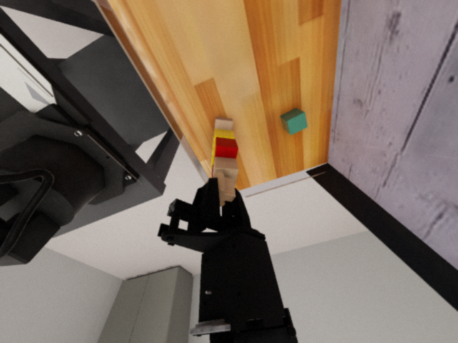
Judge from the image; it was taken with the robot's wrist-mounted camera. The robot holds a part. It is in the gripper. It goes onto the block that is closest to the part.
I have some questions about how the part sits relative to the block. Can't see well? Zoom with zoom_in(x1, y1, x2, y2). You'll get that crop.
zoom_in(180, 130, 280, 230)
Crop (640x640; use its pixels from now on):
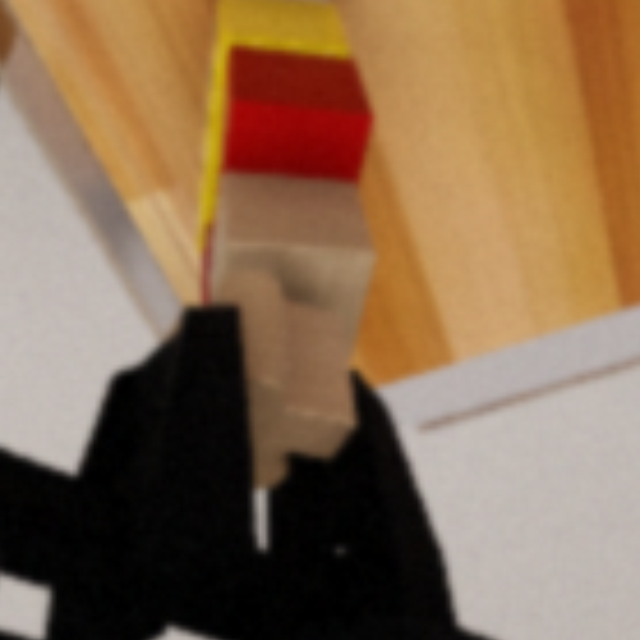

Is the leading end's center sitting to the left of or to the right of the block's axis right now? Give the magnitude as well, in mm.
8.0 mm left

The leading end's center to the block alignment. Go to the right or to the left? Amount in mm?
8.0 mm right

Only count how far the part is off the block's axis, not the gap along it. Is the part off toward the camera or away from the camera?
toward the camera

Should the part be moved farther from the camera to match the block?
Yes

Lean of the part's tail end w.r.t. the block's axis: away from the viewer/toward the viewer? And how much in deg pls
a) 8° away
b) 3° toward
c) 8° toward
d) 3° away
a

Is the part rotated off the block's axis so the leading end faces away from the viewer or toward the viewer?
Toward

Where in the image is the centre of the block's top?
(291, 309)

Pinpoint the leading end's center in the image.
(251, 328)

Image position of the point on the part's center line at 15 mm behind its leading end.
(253, 390)

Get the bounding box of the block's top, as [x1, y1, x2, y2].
[210, 244, 377, 367]

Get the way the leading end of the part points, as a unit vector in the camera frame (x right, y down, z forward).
[-0.07, -0.69, 0.72]

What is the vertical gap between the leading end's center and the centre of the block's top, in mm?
7.9
